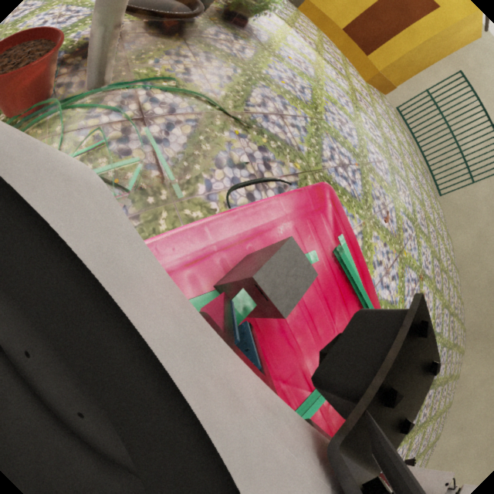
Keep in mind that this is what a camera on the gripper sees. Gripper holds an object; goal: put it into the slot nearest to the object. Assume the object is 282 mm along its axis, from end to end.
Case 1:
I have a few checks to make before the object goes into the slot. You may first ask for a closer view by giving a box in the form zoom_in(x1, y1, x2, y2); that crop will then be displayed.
zoom_in(220, 230, 320, 330)
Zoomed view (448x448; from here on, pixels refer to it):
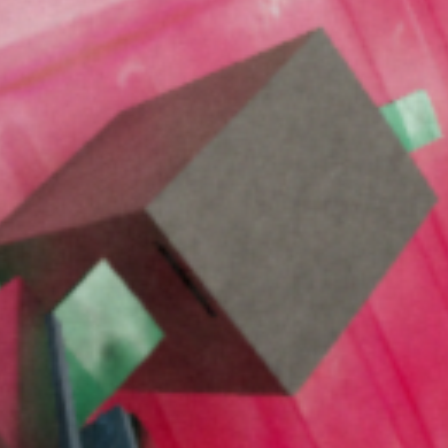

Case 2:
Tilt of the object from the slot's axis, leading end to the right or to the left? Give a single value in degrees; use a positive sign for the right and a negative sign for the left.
-1

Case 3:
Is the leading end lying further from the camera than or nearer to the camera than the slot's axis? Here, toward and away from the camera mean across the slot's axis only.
Nearer

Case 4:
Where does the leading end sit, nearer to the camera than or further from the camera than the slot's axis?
Nearer

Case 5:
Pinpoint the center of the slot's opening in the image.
[185, 279]

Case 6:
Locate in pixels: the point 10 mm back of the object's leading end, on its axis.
[93, 342]

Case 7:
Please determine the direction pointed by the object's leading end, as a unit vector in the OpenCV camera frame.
[0.59, -0.54, 0.60]

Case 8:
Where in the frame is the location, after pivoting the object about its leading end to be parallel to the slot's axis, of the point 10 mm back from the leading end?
[90, 342]

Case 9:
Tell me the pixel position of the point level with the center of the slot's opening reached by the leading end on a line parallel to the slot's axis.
[170, 257]

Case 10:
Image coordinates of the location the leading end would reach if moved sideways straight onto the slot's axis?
[148, 319]
